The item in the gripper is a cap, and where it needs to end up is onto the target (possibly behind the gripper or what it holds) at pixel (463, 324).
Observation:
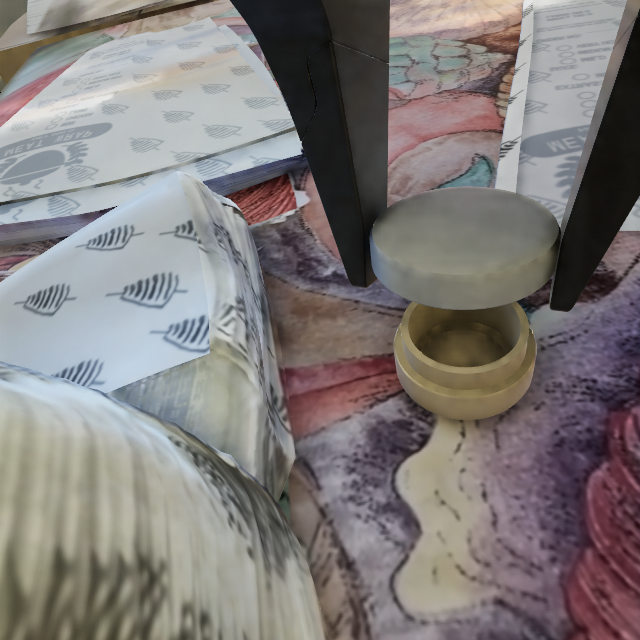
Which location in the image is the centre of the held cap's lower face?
(459, 257)

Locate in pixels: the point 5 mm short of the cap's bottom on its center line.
(460, 237)

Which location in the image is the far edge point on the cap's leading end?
(460, 215)

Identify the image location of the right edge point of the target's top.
(529, 325)

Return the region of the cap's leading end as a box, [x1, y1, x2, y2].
[371, 215, 556, 311]

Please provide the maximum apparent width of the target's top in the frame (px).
129 px

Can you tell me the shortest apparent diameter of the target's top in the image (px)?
91 px

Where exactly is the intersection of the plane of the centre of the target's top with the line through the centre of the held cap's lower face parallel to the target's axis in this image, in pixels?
(458, 342)

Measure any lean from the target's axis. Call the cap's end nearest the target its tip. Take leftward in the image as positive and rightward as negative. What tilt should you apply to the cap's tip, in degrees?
-2°

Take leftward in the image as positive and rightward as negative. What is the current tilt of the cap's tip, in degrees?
2°

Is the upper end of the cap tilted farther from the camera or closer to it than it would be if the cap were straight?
farther

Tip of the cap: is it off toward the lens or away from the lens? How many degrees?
Toward the lens, 8°

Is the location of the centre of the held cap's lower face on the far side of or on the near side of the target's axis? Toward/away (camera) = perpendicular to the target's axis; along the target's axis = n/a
Near side

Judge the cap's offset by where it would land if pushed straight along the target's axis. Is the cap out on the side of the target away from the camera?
No
